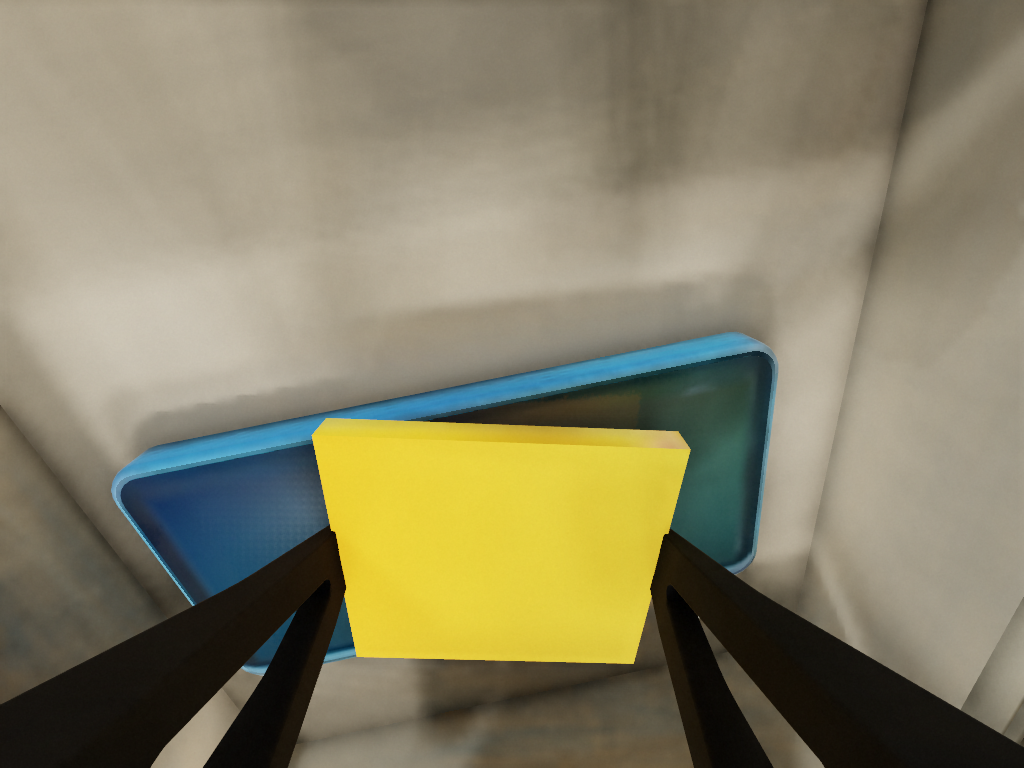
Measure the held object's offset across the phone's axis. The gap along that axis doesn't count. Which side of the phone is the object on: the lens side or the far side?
the lens side
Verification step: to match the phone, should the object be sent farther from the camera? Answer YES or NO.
YES
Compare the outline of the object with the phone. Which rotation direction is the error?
Clockwise
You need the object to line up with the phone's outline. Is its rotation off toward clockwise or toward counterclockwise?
It's off toward clockwise.
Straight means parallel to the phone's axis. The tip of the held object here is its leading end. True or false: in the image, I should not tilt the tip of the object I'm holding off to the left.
False
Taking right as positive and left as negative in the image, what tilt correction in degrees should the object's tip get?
-7°
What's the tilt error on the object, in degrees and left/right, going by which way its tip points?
7° right
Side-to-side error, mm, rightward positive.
4.9 mm
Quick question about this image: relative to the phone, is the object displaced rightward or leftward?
It's displaced rightward.
